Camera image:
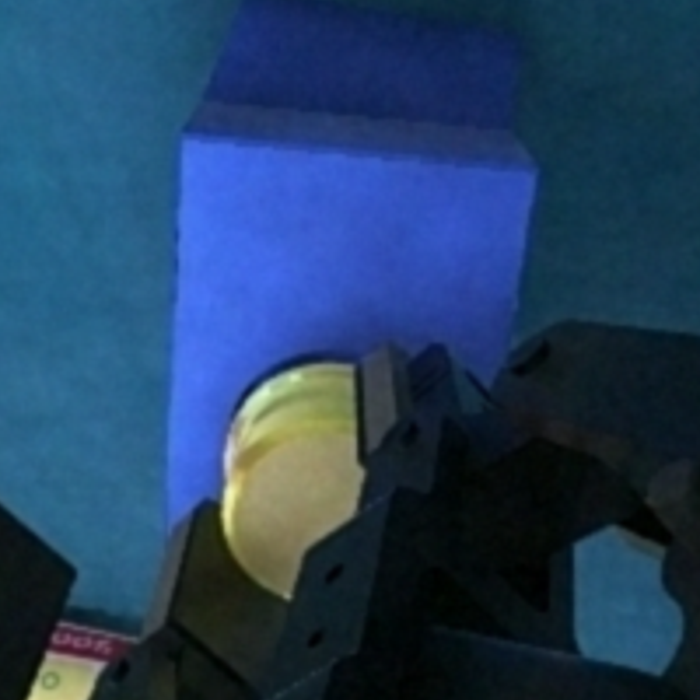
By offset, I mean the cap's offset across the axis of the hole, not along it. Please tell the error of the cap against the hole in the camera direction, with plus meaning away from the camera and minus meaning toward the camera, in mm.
-3.7 mm
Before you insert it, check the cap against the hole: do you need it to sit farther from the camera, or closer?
Farther
